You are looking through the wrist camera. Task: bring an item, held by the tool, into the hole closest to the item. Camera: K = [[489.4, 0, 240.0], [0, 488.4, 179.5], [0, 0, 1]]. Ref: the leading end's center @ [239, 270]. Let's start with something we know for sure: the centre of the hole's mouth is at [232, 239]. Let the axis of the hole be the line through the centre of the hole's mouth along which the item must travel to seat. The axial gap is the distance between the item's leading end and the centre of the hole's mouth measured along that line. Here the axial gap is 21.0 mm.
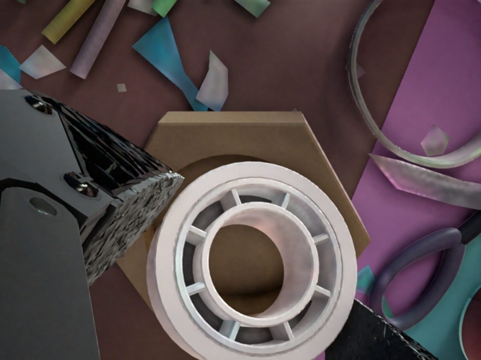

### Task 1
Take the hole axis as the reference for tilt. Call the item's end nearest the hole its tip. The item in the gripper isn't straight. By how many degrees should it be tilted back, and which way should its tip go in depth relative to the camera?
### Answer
37°, tip toward the camera

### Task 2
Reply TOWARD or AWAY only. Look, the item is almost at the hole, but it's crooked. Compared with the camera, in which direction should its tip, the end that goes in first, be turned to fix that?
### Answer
TOWARD

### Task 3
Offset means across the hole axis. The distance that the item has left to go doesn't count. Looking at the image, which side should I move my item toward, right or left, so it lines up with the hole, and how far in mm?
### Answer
Left, 3 mm

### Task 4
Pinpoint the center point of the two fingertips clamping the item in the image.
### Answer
[255, 249]

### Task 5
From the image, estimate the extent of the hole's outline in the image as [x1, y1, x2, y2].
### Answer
[145, 154, 322, 316]

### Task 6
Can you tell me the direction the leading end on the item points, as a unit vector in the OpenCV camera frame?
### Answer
[-0.27, 0.27, 0.93]

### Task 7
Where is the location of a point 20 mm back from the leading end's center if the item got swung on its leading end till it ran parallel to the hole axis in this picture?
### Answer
[235, 311]

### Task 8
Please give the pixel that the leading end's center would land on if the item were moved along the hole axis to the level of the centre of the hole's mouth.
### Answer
[242, 238]

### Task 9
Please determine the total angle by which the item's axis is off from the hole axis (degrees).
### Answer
39°
